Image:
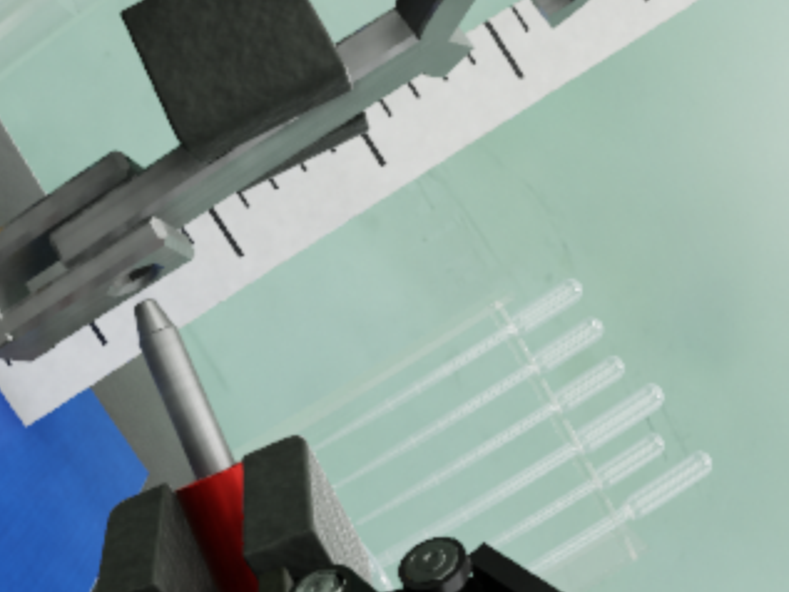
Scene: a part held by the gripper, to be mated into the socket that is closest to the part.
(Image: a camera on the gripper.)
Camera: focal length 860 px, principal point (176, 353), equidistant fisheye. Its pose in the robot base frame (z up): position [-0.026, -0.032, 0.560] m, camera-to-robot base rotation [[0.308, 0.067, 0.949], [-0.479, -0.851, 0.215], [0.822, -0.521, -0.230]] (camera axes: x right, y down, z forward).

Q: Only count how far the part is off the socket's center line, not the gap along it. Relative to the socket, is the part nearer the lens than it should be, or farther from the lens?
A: Farther
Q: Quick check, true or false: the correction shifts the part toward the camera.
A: True
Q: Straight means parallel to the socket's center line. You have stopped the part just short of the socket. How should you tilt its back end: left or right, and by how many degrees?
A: Right, 4.4°
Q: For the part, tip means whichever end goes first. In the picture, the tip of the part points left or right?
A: right
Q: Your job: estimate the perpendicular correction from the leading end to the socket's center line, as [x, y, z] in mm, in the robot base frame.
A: [-2.4, 0.0, 0.9]
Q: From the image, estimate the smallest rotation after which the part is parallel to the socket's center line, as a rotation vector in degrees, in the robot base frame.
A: [-6, 0, -4]
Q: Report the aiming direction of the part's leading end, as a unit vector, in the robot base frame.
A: [-0.07, 0.99, 0.13]
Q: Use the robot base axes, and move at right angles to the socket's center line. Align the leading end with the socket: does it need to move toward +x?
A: no
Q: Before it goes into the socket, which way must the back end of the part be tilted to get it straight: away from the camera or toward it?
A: The back end must be tilted 5.1° toward the camera.
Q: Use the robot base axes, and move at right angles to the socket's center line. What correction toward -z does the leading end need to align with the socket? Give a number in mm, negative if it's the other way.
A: -1
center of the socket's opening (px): (134, 279)
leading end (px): (143, 302)
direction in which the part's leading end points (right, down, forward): [-0.39, -0.91, 0.12]
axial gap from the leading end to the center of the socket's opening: 2 mm
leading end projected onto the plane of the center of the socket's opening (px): (135, 286)
